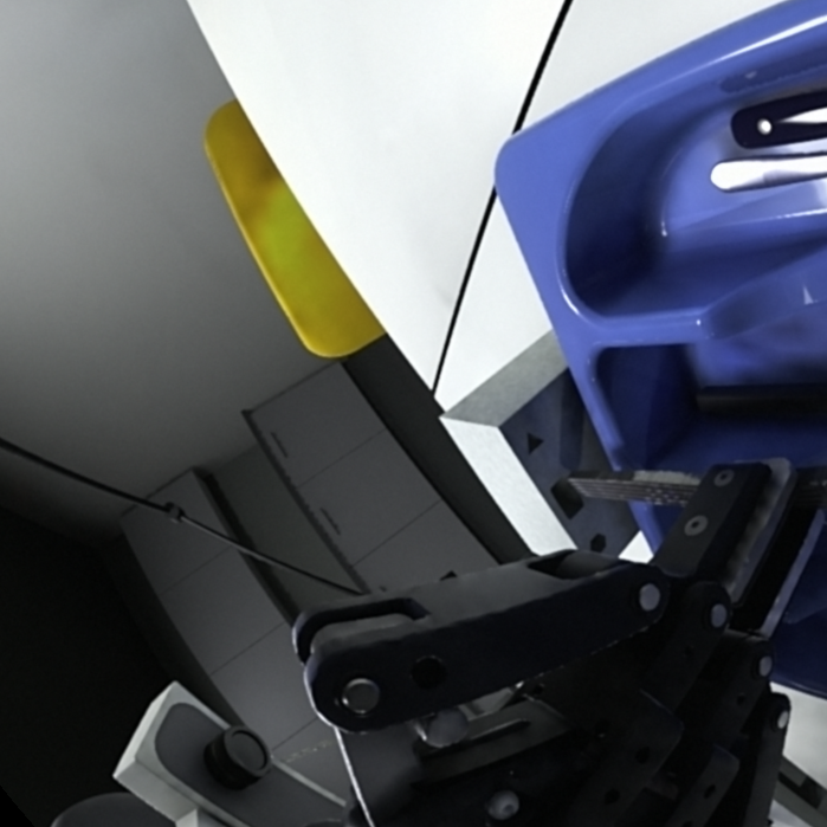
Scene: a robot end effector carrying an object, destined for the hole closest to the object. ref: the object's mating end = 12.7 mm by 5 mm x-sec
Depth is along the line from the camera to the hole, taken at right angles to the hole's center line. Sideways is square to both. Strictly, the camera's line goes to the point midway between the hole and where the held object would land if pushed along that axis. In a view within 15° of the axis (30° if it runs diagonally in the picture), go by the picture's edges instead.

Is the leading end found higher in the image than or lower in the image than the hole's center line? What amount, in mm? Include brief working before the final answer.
Leading end at (577, 483), hole at (567, 497)
Gap along the axis ≈ 6.9 mm
Pushed straight in, it lands at (566, 480)
Its miss has a component of 16.0 px toward the top of the picture
Scale that way ≈ 2.46 px/mm
Offset = 16.0 / 2.46 = 6.5 mm
Answer: 6.5 mm higher

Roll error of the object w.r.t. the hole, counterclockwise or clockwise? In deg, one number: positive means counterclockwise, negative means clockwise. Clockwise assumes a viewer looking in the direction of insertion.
10

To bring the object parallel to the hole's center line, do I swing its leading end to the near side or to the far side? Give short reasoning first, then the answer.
Leading end at (577, 483)
50 mm back along its center line: (664, 488)
If it were straight, that would be at (677, 505)
The difference has a component of 14.4 px to the near side
At about 1.96 px/mm, that's 14.4 / 1.96 = 7.3 mm
Its tail end leans asin(7.3 / 50) = 8° that way, so its leading end points to the far side
Answer: near side

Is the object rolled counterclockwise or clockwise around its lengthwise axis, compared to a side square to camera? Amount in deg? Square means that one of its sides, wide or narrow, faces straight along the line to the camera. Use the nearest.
34° clockwise

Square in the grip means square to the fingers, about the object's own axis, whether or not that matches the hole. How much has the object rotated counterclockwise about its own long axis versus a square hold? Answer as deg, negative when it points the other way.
5

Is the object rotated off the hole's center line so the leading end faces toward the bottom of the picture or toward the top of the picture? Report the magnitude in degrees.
5° down

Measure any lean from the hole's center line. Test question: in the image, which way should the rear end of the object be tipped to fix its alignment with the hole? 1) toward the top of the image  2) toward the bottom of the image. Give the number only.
2
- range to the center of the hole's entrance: 21.3 cm
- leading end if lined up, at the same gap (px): (578, 500)
